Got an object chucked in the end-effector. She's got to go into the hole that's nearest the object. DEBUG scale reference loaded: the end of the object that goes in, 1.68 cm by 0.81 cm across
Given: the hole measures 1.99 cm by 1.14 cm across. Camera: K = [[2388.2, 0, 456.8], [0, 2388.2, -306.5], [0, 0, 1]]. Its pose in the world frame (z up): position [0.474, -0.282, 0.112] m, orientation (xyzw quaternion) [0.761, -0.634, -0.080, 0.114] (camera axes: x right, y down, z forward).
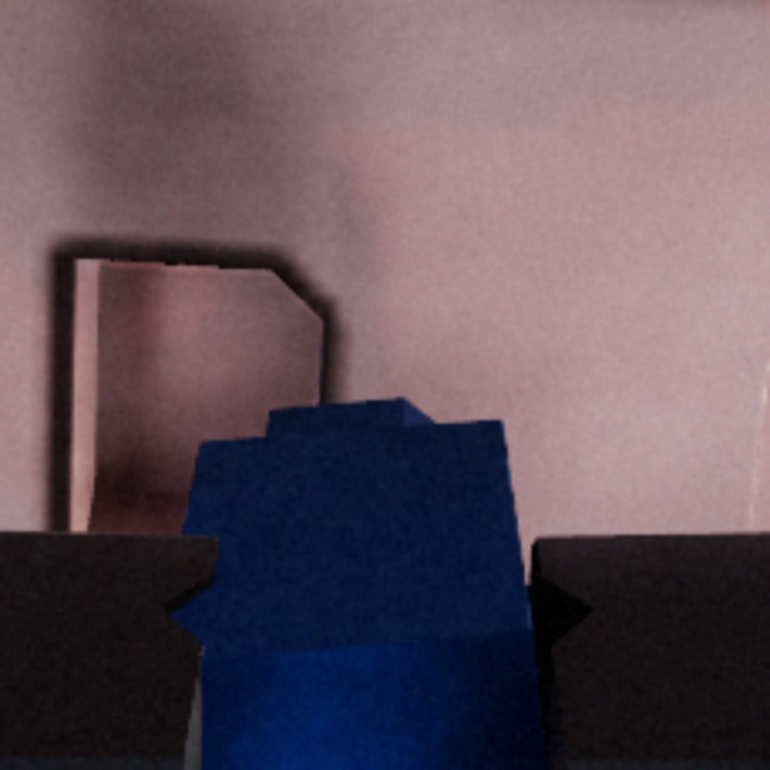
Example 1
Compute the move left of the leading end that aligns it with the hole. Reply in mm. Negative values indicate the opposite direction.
9
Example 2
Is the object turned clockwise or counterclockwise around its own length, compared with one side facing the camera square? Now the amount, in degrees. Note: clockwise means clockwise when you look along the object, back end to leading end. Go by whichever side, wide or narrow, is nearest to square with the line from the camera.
5.7 deg counterclockwise
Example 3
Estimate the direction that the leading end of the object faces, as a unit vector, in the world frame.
[-0.17, -0.03, -0.98]
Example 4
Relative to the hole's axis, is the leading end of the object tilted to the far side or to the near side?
Far side
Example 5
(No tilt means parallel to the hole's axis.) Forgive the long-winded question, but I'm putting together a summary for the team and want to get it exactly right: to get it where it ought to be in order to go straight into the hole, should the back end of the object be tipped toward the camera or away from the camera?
Away
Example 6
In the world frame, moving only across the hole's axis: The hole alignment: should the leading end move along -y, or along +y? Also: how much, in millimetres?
9 mm +y
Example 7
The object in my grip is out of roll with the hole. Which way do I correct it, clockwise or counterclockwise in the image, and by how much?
Clockwise, by 8.1°.
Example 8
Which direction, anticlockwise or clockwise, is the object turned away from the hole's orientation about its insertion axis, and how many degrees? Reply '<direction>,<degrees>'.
anticlockwise,8.1
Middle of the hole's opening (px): (192, 459)
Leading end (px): (378, 587)
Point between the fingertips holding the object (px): (374, 697)
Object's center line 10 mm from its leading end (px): (376, 710)
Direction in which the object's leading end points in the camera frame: [-0.03, -0.10, 0.99]
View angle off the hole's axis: 33.9 deg
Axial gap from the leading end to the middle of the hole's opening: 9 mm
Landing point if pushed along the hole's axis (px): (379, 461)
